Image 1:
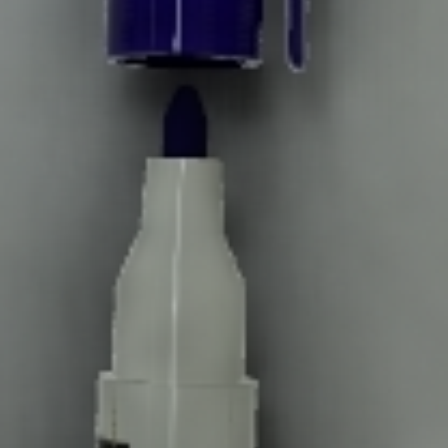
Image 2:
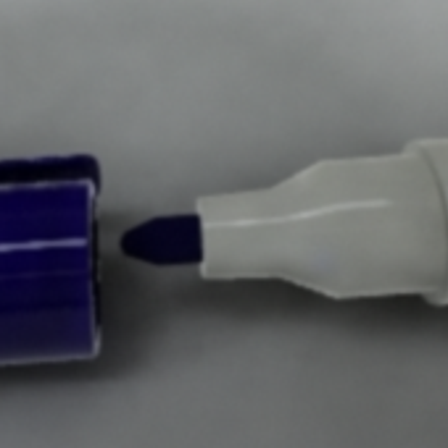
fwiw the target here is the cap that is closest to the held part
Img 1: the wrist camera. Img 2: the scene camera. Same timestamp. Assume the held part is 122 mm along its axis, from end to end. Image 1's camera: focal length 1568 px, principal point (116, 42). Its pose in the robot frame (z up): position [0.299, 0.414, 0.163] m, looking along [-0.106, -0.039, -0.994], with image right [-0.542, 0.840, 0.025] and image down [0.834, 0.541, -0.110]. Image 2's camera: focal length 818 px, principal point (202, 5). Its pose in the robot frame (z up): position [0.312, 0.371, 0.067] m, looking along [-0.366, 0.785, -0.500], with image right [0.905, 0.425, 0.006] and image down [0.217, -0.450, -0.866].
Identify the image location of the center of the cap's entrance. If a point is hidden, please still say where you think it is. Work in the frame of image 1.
(182, 62)
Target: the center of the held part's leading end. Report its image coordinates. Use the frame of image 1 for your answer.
(186, 83)
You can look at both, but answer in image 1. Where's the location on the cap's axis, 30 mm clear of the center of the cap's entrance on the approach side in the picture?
(174, 366)
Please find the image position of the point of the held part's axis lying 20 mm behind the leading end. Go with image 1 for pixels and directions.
(180, 288)
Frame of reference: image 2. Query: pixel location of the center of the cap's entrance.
(95, 265)
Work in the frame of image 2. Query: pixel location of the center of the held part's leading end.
(119, 244)
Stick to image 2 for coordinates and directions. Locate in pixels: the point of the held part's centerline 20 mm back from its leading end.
(333, 227)
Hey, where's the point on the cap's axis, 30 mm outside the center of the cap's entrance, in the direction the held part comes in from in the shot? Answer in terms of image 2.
(410, 243)
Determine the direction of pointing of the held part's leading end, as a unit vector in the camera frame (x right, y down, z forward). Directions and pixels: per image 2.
[-1.00, 0.05, -0.08]
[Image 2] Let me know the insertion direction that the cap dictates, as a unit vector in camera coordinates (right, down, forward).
[-0.99, 0.04, -0.09]
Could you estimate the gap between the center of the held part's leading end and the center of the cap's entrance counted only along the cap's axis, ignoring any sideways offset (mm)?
2.3
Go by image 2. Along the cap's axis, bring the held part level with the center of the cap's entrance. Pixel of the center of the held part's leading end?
(93, 245)
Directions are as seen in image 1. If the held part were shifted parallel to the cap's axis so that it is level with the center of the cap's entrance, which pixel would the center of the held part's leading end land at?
(187, 60)
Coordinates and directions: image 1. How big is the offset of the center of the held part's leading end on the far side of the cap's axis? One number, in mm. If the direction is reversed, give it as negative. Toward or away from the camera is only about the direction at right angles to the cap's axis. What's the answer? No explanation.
-2.2
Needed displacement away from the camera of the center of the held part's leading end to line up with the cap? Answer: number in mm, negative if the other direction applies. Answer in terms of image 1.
2.2
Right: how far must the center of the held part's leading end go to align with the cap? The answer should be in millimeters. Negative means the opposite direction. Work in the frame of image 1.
-0.5
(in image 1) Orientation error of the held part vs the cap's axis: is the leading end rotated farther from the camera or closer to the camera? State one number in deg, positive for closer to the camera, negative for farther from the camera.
-0.9
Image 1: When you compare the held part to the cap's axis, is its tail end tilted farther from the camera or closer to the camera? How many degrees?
0.9° closer
